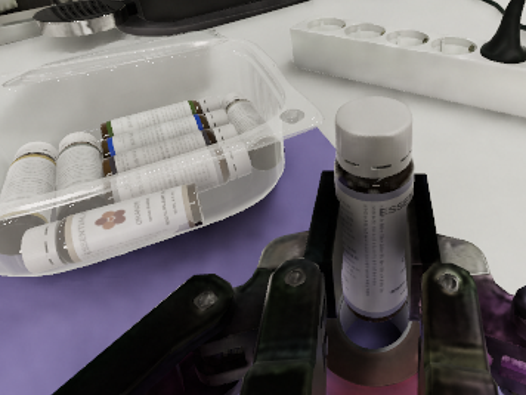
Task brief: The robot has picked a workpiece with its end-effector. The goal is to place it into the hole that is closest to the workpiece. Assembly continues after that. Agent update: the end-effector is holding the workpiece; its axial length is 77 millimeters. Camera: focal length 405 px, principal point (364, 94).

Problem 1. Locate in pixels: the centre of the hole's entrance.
(374, 312)
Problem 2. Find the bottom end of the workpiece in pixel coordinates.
(375, 292)
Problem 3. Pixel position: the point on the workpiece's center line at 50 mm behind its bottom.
(374, 189)
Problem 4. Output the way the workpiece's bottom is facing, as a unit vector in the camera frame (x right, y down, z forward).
[0.02, 0.87, 0.49]
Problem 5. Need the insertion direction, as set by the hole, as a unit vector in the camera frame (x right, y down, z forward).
[0.01, 0.87, 0.49]
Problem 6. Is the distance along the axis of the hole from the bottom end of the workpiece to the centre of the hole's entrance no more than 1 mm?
no
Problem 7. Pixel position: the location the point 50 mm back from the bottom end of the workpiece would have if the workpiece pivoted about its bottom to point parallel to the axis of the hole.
(376, 189)
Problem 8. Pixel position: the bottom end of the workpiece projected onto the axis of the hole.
(374, 288)
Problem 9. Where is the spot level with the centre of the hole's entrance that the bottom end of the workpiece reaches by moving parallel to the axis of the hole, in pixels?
(375, 316)
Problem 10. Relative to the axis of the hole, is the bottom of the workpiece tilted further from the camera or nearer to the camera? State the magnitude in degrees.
0°
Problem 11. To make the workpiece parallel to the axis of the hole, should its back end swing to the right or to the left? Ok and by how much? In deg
right, 1°
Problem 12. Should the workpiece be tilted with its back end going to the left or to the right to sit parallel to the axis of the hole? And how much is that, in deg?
right, 1°
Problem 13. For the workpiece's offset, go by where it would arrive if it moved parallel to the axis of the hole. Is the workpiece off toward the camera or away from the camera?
toward the camera
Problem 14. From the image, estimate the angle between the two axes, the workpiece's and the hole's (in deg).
1°
